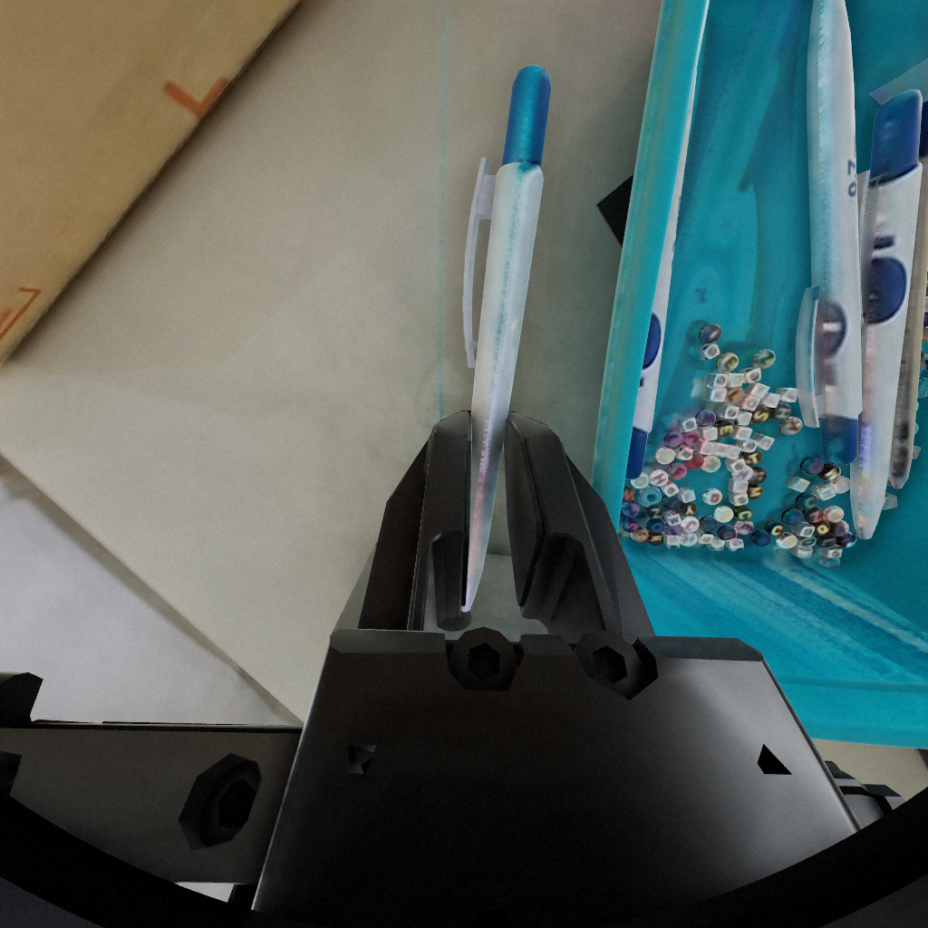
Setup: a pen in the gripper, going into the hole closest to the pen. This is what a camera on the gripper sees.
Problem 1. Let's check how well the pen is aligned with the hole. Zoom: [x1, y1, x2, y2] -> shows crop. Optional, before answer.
[410, 530, 560, 680]
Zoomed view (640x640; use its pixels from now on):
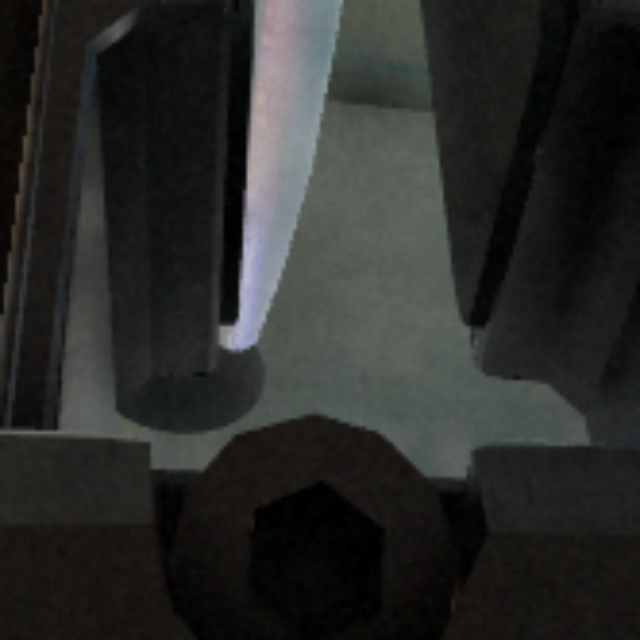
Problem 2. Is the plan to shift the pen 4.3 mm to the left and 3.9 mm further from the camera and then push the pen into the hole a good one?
Yes. It's already straight, so go ahead.
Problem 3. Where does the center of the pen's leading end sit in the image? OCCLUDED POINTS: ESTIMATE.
(233, 339)
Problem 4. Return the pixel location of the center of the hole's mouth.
(176, 365)
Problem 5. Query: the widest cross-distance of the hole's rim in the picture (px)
177 px
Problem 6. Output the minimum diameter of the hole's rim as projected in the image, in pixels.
127 px
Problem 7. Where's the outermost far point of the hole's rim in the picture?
(186, 305)
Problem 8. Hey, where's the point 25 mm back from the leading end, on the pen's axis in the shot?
(268, 62)
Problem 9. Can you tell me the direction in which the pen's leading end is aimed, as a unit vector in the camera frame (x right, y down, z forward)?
[-0.10, 0.95, 0.30]
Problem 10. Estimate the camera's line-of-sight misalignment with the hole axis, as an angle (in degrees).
49 degrees
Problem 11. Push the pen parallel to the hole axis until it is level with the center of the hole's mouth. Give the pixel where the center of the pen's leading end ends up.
(223, 407)
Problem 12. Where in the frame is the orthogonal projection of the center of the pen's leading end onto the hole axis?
(185, 299)
